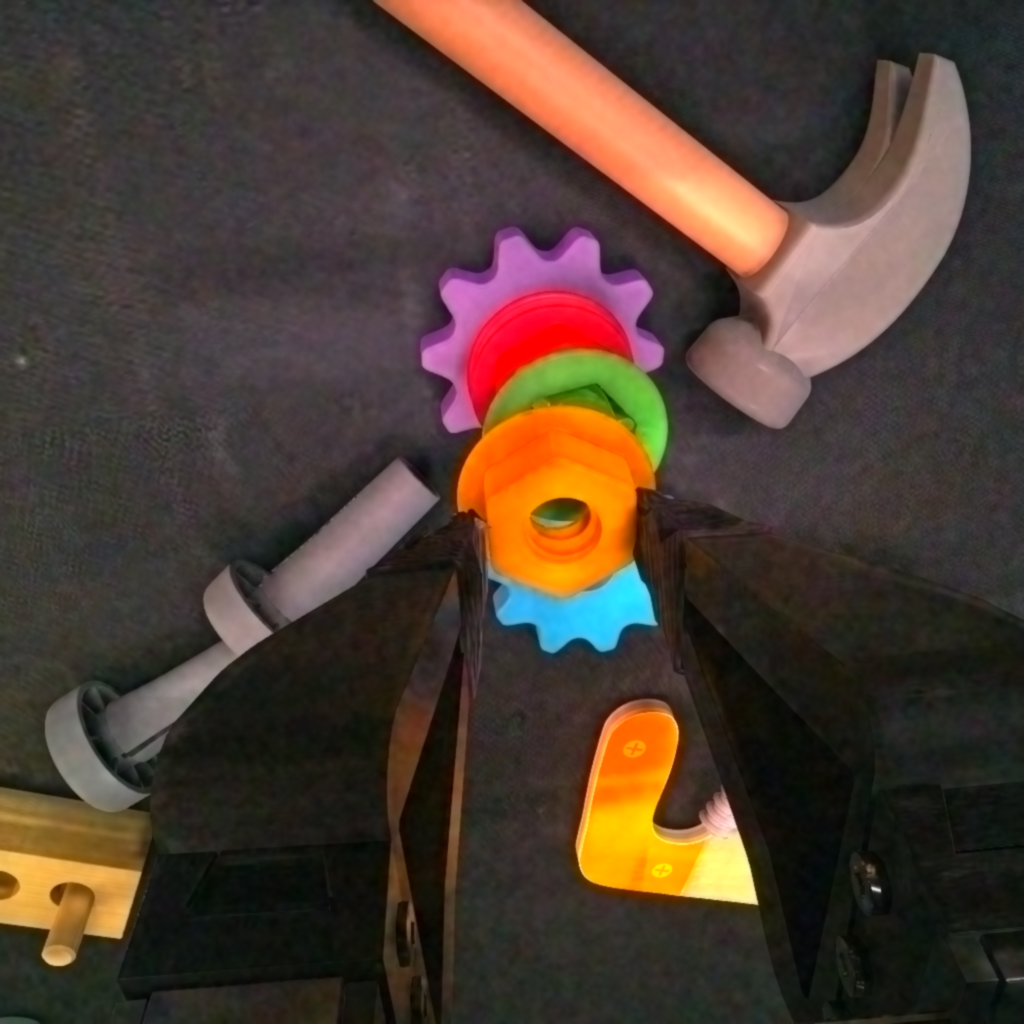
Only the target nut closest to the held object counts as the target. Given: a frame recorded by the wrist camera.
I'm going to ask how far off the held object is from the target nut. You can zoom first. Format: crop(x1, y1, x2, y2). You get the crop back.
crop(260, 230, 690, 660)
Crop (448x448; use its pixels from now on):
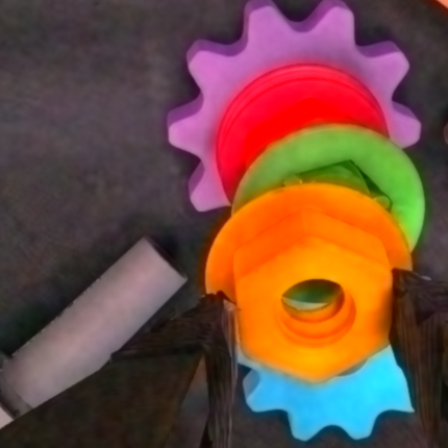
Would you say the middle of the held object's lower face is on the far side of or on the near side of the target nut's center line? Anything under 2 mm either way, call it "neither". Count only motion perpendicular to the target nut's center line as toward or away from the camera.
far side
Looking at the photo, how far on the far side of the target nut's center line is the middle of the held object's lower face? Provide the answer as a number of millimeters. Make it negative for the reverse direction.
2.5
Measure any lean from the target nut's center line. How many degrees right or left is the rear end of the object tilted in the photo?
4° left.
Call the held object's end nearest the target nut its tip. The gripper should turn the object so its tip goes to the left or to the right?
So the tip goes to the left.
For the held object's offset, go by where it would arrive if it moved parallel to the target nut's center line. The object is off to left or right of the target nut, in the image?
Left
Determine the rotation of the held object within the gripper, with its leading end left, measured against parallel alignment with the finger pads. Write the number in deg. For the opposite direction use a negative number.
0
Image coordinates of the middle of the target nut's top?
[329, 220]
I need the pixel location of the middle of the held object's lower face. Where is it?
[308, 275]
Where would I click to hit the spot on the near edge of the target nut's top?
[297, 132]
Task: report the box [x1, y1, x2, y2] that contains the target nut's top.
[232, 126, 426, 305]
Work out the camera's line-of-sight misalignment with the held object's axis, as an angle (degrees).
30
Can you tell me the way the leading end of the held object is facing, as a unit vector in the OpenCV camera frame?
[-0.04, -0.52, 0.86]
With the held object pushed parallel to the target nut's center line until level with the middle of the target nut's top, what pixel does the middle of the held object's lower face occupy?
[298, 245]
